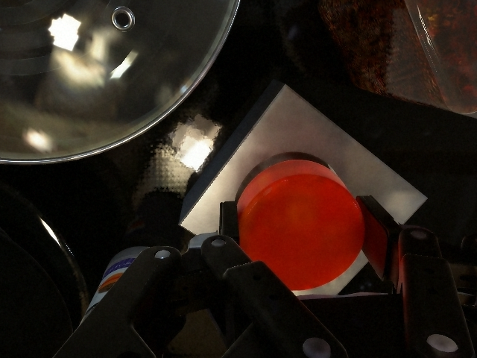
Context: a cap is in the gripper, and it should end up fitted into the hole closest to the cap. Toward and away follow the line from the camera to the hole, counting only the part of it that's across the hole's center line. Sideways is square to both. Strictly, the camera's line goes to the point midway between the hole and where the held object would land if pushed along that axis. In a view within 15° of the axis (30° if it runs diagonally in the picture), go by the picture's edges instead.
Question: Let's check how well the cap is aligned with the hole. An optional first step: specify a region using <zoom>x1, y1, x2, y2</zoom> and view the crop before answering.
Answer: <zoom>170, 120, 400, 350</zoom>
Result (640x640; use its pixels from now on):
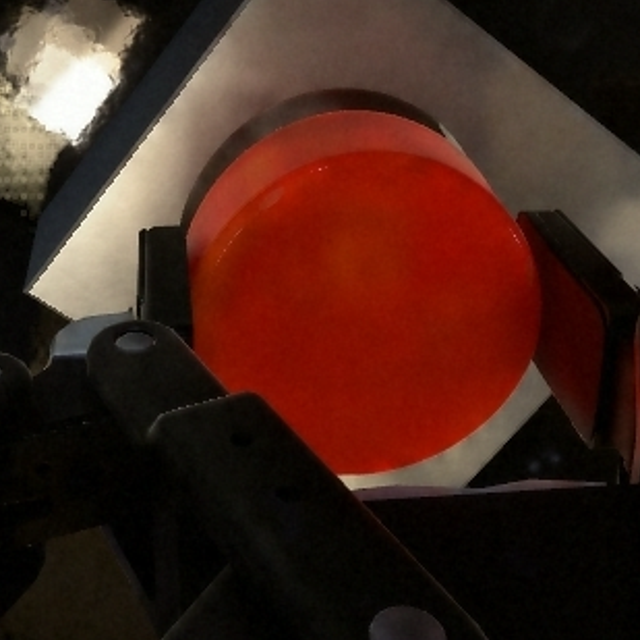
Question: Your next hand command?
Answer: Shift the cap 0.6 mm away from the camera. Then slide it straight in.
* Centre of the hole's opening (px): (330, 238)
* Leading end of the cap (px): (340, 266)
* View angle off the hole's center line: 25.5°
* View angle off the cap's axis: 26.4°
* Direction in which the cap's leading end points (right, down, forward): [-0.03, -0.32, 0.95]
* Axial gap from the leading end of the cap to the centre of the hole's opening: 12.9 mm
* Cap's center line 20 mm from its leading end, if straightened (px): (366, 319)
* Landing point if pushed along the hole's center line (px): (326, 237)
